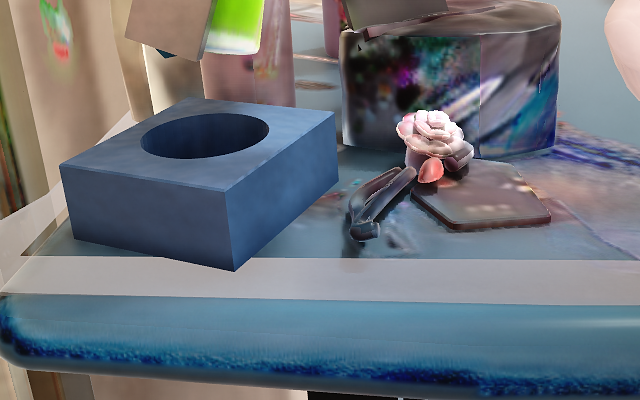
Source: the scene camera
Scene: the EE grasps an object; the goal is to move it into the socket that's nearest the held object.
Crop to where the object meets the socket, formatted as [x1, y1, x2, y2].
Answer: [60, 0, 340, 280]
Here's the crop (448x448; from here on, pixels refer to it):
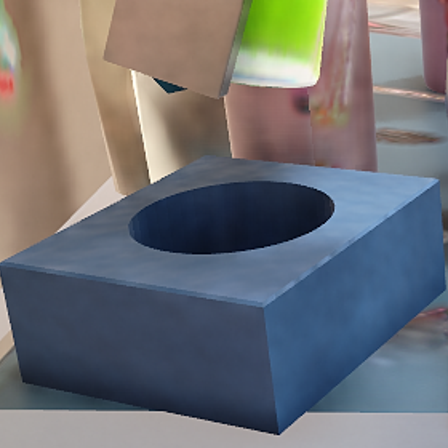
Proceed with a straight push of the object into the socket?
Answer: Not yet. Tilt the object's top 15 degrees to the left and 5 degrees toward the viewer, pivoting on its bottom. Then slide it straight in.
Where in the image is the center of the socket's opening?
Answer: [232, 215]
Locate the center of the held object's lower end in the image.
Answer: [218, 66]
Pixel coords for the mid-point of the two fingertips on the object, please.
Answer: [208, 60]
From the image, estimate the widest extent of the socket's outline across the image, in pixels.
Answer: 207 px
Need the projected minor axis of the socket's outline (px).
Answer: 69 px
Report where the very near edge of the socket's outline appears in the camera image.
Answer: [236, 252]
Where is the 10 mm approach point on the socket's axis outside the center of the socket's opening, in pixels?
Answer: [226, 170]
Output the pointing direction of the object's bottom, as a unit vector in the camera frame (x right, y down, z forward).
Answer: [-0.19, 0.94, 0.30]
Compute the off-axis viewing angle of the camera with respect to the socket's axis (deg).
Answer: 71 degrees
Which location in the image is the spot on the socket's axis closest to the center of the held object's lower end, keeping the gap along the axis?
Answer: [212, 66]
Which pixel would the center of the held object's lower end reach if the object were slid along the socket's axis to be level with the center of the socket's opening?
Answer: [237, 214]
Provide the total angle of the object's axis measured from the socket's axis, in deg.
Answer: 16 degrees
